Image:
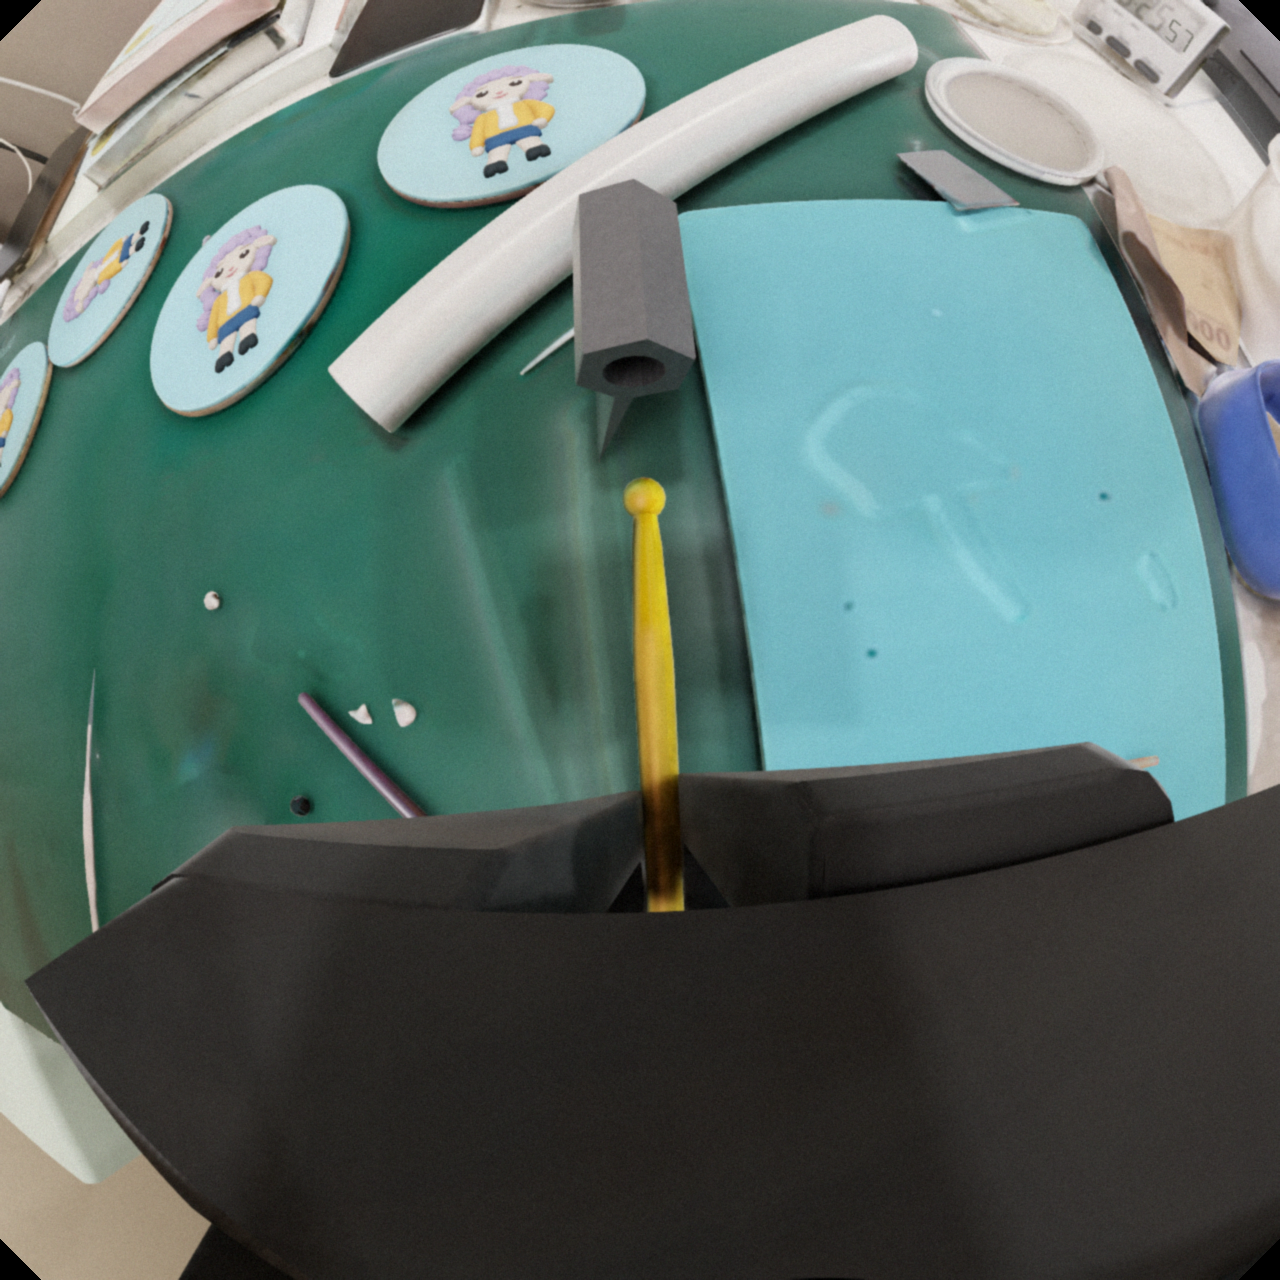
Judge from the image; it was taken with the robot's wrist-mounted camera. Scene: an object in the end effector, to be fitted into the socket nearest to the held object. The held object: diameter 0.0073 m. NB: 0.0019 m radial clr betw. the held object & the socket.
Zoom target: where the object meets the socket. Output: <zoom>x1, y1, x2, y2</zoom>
<zoom>380, 200, 830, 650</zoom>
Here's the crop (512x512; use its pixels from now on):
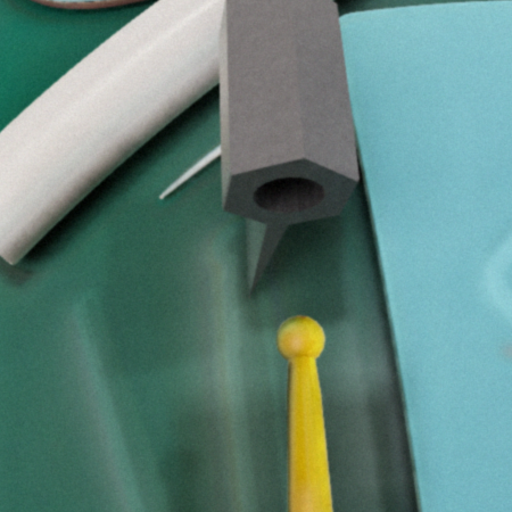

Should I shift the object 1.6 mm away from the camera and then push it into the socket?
No. That move goes the wrong way. Swing the object's tail end 2.6° towards the camera, pivoting on its leading end. Move the object 1.6 mm towards the camera. Then slide it straight in.

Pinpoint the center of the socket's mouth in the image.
(289,195)

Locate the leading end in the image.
(298,316)

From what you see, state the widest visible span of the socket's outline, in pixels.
72

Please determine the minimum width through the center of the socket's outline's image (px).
35

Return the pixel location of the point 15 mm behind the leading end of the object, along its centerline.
(304,416)

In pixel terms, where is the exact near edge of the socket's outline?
(287,177)

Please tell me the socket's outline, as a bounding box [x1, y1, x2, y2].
[253, 177, 324, 212]

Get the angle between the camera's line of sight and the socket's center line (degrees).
60.2

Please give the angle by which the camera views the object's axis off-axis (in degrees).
72.9

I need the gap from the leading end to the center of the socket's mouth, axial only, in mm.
19.6

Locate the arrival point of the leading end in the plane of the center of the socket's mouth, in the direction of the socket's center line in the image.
(291,200)
